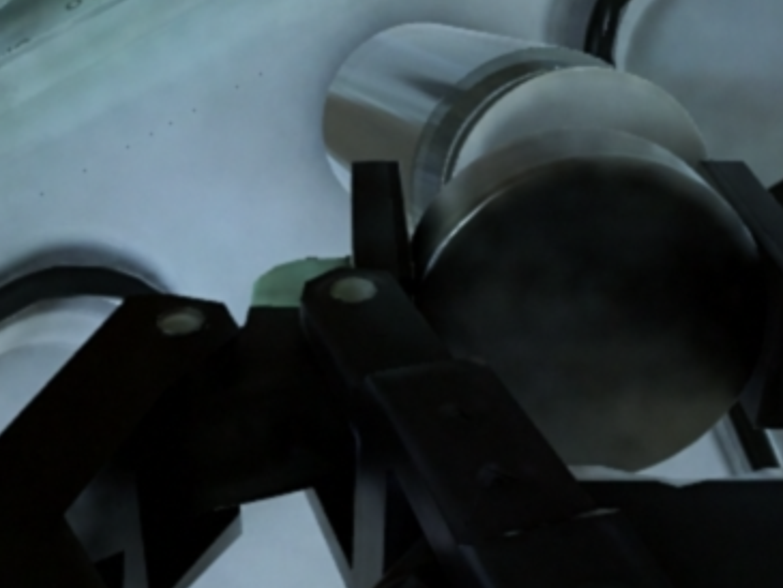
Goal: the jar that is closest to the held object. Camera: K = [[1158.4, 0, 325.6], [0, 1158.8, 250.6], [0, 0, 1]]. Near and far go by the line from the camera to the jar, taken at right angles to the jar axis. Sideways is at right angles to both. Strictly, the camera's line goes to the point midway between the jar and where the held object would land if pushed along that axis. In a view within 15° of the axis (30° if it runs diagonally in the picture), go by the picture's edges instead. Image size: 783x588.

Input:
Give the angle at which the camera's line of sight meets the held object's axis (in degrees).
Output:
26 degrees
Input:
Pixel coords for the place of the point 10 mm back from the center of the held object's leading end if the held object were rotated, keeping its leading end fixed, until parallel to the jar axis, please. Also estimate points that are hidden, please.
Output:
(596, 307)
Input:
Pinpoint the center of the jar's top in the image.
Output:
(590, 208)
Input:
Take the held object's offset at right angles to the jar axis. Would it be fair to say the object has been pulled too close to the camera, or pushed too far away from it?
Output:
pulled
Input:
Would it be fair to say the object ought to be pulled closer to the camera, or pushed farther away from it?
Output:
pushed
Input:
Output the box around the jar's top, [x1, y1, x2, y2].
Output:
[458, 70, 716, 338]
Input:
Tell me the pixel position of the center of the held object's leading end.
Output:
(565, 285)
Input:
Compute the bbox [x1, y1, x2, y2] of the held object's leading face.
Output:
[400, 125, 731, 430]
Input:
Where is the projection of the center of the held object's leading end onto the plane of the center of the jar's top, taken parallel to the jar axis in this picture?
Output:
(528, 259)
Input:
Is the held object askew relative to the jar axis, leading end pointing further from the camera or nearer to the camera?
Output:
Further
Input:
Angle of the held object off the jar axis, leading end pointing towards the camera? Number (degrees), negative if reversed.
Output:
-5
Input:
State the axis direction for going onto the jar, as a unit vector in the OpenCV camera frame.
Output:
[-0.19, -0.24, 0.95]
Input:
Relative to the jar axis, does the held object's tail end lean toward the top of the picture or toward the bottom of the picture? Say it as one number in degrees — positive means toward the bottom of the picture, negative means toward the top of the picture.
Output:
11
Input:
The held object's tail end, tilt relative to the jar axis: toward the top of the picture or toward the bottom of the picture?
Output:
Down
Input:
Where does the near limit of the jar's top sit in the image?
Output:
(480, 141)
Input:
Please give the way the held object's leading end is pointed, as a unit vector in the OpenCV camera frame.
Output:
[-0.01, -0.36, 0.93]
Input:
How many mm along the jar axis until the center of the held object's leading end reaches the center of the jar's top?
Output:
13.9 mm
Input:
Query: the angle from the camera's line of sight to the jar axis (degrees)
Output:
27 degrees
